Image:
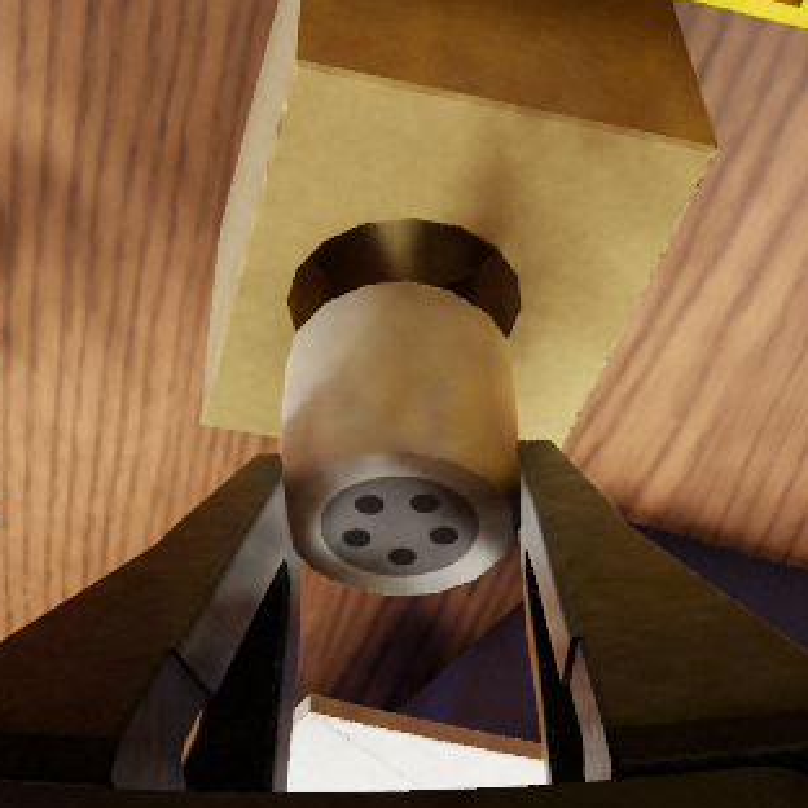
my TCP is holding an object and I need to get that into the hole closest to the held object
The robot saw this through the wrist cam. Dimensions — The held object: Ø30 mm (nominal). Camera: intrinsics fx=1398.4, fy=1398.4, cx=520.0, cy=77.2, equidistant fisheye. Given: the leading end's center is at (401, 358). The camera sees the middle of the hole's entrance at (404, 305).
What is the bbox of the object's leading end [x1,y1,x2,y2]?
[295, 277, 507, 432]
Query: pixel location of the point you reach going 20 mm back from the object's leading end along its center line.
(399, 467)
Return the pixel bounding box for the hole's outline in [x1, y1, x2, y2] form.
[286, 217, 521, 383]
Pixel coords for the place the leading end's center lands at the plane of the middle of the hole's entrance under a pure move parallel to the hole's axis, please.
(400, 342)
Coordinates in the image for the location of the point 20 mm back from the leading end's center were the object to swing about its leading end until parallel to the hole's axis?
(405, 475)
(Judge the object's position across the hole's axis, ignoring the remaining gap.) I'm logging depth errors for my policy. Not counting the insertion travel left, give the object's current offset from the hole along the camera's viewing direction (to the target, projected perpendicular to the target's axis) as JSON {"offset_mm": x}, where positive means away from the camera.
{"offset_mm": 7}
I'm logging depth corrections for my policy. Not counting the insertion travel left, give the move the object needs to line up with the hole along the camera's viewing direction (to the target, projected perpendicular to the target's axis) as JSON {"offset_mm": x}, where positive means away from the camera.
{"offset_mm": -7}
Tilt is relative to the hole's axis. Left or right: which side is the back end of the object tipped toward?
Left
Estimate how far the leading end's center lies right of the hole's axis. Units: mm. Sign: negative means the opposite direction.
-1
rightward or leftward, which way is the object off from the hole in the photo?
leftward
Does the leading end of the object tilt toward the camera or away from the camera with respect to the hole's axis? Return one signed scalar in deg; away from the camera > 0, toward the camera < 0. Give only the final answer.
+4
